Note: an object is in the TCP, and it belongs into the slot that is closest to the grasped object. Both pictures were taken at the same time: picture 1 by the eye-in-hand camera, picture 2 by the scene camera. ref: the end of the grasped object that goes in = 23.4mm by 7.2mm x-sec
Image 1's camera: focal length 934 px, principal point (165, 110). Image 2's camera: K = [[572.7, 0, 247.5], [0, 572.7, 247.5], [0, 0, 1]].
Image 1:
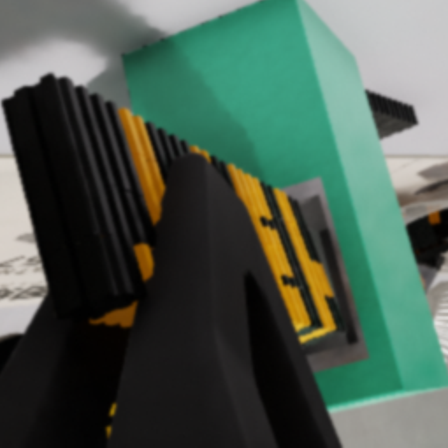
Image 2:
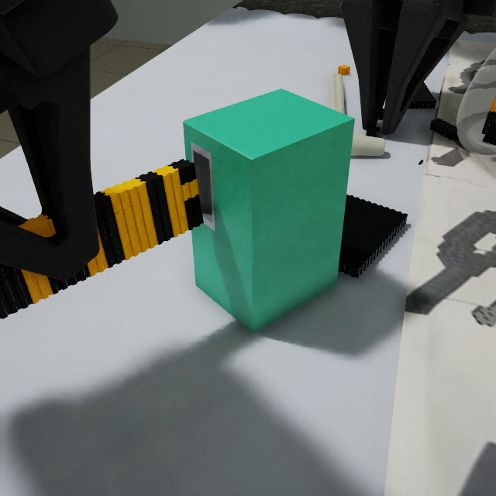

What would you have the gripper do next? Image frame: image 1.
Twist the object 7 degrees clockwise, as seen from its back end. Then push it straight in.
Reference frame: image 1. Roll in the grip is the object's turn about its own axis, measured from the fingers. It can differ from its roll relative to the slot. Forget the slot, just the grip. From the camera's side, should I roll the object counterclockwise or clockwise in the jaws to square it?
clockwise
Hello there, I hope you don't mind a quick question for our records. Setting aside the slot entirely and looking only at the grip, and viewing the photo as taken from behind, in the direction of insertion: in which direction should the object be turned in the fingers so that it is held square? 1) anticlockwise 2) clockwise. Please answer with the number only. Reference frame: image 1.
2
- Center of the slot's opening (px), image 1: (312, 273)
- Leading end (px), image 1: (304, 271)
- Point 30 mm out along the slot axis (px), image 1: (250, 255)
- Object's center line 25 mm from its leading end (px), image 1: (251, 253)
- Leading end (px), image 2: (194, 191)
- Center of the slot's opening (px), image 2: (203, 187)
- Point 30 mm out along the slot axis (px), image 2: (128, 217)
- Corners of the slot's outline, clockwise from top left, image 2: (192, 149), (209, 159), (212, 223), (197, 212)
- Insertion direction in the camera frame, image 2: [0.77, -0.38, 0.51]
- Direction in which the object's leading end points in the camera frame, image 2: [0.76, -0.40, 0.51]
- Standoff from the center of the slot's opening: 3.8 mm
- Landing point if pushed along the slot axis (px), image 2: (203, 187)
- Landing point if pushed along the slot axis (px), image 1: (311, 273)
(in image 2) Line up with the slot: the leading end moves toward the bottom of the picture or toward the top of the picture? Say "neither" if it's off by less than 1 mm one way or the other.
neither
